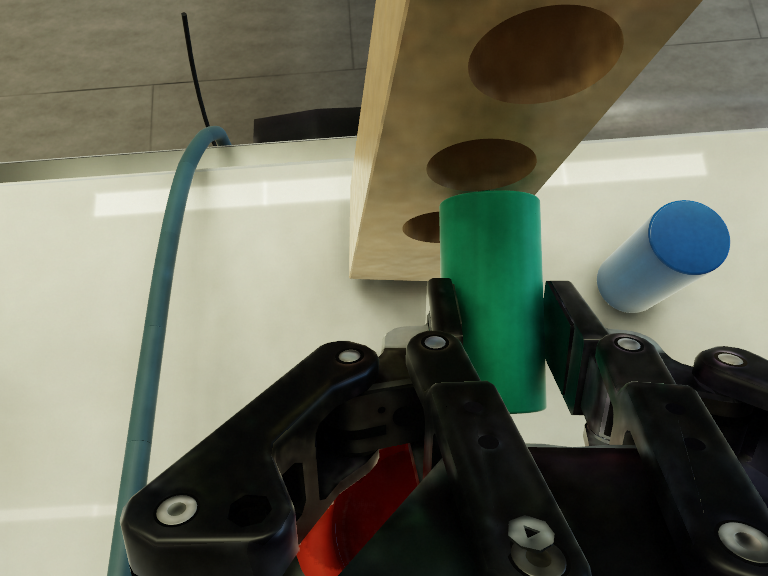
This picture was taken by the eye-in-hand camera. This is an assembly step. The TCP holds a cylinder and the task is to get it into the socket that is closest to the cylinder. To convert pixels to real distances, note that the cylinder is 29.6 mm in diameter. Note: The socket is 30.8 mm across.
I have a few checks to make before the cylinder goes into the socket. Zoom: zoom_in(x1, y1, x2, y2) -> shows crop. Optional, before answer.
zoom_in(290, 100, 720, 530)
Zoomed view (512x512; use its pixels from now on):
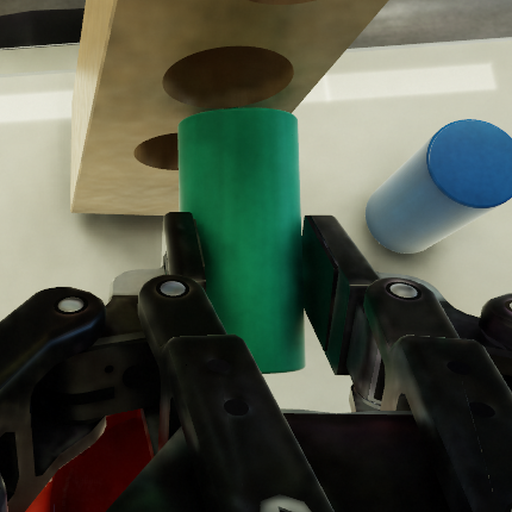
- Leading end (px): [236, 122]
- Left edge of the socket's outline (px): [162, 86]
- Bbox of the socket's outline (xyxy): [162, 46, 293, 108]
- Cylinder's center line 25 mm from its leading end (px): [239, 220]
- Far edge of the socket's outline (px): [229, 107]
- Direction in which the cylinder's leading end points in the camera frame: [-0.01, -1.00, 0.09]
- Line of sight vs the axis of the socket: 63°
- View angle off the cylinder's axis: 77°
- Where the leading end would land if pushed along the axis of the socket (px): [235, 100]
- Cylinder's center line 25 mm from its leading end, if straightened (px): [242, 217]

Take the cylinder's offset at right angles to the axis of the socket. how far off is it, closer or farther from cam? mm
farther, 11.6 mm

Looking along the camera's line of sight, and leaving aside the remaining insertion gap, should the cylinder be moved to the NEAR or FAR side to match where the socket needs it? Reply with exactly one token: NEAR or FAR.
NEAR

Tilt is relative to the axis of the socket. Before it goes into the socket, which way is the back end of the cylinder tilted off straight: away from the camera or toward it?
The back end is tilted 11° away from the camera.

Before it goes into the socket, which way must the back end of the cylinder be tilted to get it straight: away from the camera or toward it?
The back end must be tilted 11° toward the camera.

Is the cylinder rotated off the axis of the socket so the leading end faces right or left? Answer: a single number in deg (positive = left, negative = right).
-2
